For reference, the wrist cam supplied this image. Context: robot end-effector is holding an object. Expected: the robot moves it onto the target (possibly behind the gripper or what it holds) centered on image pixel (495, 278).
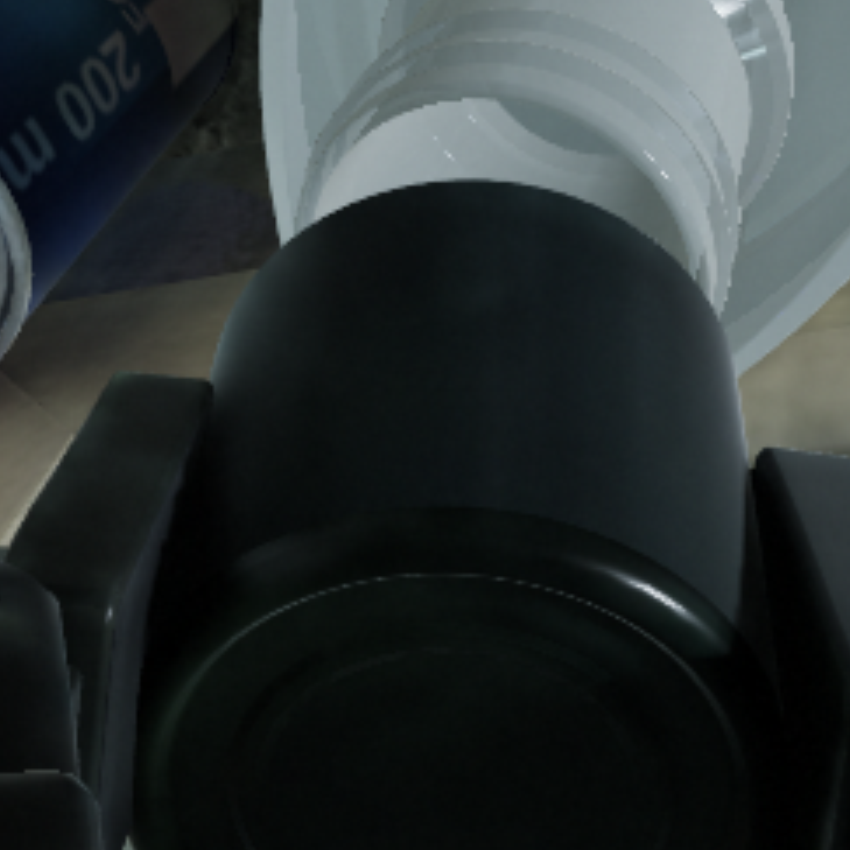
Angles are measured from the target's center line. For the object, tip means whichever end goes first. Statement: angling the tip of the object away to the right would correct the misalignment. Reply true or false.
true

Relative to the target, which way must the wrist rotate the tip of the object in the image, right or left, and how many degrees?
Right, 10 degrees

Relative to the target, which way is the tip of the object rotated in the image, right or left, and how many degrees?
Left, 10 degrees

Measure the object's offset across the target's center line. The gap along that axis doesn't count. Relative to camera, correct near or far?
Near
